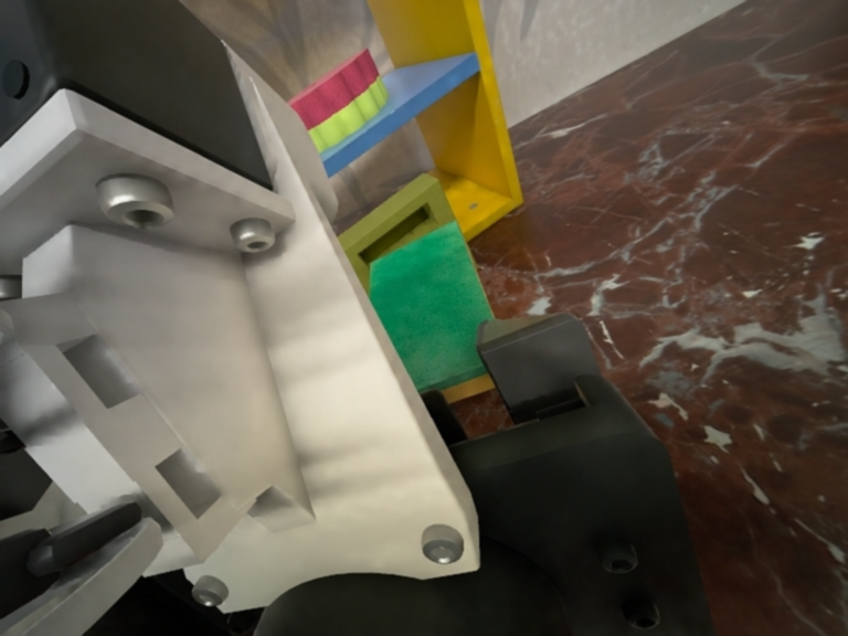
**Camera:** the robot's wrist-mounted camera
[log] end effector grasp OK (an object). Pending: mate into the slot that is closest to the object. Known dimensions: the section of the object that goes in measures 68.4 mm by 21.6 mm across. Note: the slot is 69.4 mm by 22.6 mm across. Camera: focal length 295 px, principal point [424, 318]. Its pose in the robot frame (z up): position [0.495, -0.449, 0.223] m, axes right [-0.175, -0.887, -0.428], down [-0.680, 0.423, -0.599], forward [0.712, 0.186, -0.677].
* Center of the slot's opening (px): [399, 239]
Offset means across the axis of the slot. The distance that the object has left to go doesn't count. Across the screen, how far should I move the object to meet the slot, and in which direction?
2.6 mm to the left
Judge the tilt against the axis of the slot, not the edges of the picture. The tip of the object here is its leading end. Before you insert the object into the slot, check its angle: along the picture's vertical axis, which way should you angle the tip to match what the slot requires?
Down
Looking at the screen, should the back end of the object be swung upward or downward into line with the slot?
upward
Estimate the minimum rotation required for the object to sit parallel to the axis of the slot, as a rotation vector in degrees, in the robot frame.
[0, 0, 20]
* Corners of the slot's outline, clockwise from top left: [356, 254], [427, 201], [439, 224], [372, 274]
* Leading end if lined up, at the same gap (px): [414, 254]
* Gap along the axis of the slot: 33.1 mm
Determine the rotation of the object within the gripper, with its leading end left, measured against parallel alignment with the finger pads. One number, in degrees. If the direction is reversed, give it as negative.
0
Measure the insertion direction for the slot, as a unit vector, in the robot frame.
[0.96, 0.27, 0.00]
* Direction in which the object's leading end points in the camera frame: [-0.11, -0.71, 0.70]
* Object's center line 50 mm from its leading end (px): [426, 298]
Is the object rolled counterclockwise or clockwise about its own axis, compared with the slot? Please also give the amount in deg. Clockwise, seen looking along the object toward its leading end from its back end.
0 degrees
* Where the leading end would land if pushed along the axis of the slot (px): [402, 237]
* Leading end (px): [418, 253]
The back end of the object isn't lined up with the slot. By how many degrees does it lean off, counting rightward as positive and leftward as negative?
-17°
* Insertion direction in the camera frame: [-0.41, -0.54, 0.74]
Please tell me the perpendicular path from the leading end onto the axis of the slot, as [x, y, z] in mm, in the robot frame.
[-0.7, 2.5, 0.5]
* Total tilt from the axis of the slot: 20 degrees
